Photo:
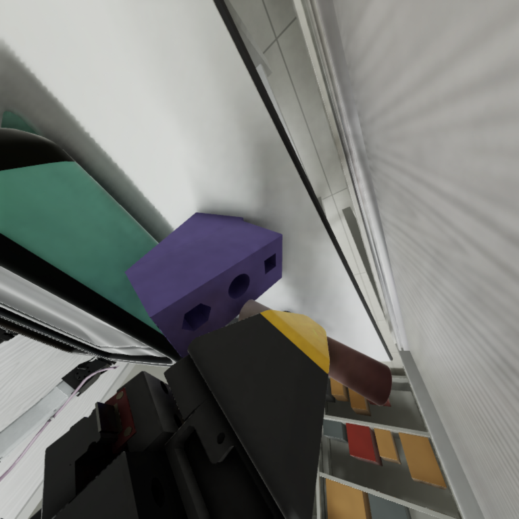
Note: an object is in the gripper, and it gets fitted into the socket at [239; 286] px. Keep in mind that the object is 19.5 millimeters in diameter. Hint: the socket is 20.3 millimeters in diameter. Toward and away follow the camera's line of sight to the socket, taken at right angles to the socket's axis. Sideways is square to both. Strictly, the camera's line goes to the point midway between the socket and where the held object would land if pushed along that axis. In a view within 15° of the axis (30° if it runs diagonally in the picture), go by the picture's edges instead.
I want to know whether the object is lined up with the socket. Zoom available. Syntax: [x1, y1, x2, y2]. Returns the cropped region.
[200, 250, 300, 350]
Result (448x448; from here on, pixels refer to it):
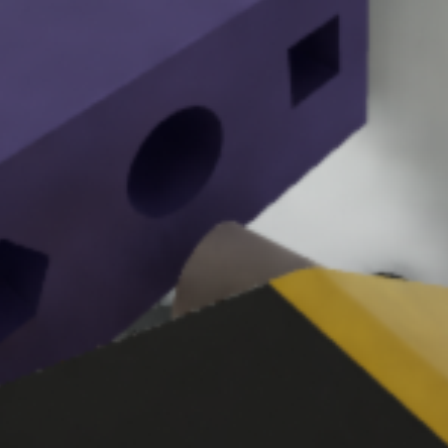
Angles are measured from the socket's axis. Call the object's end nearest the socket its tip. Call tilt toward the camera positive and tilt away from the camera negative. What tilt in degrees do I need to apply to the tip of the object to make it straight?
-9°
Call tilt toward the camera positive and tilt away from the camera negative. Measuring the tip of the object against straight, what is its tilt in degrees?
+9°
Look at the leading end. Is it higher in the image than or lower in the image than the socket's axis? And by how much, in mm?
lower, 11.6 mm
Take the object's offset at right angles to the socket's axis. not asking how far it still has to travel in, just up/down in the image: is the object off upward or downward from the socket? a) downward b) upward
a
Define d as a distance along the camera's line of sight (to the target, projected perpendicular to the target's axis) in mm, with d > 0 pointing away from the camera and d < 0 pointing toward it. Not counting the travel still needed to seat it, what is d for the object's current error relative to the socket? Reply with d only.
12.9
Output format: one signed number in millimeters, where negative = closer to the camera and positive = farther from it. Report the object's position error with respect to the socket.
12.9
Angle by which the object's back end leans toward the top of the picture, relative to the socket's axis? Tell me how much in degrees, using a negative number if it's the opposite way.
10
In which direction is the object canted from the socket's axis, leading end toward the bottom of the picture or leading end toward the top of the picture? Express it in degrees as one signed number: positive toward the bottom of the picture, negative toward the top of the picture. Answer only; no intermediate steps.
10
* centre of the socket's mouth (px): [177, 162]
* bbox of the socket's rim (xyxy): [127, 106, 222, 217]
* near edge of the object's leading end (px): [185, 260]
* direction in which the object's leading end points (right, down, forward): [-0.85, -0.31, 0.42]
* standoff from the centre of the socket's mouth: 9.0 mm
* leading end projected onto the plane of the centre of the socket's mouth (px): [170, 245]
